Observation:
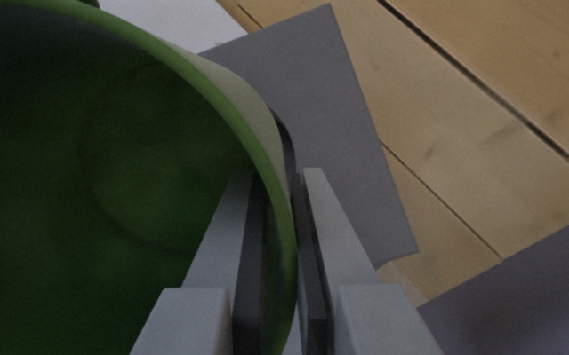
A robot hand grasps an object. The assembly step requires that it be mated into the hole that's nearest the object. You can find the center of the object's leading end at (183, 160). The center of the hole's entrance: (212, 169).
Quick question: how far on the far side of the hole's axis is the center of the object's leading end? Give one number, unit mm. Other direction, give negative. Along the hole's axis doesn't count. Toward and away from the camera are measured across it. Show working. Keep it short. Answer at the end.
Leading end at (183, 160), hole at (212, 169)
Gap along the axis ≈ 30.1 mm
Pushed straight in, it lands at (212, 171)
Its miss has a component of 1.1 px toward the camera
Scale that way ≈ 2.02 px/mm
Offset = 1.1 / 2.02 = 0.5 mm
Final answer: -0.5
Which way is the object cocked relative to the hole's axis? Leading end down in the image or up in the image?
up
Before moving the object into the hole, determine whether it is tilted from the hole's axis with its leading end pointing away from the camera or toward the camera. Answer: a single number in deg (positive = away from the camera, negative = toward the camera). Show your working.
Leading end at (183, 160)
50 mm back along its center line: (133, 198)
If it were straight, that would be at (92, 126)
The difference has a component of 54.2 px toward the camera
At about 3.55 px/mm, that's 54.2 / 3.55 = 15.3 mm
Its rear end leans asin(15.3 / 50) = 18° that way, so its leading end points away from the camera
Final answer: 18
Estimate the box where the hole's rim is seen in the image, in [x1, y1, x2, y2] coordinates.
[135, 88, 295, 255]
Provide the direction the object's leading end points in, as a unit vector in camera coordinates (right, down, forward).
[-0.02, -0.24, 0.97]
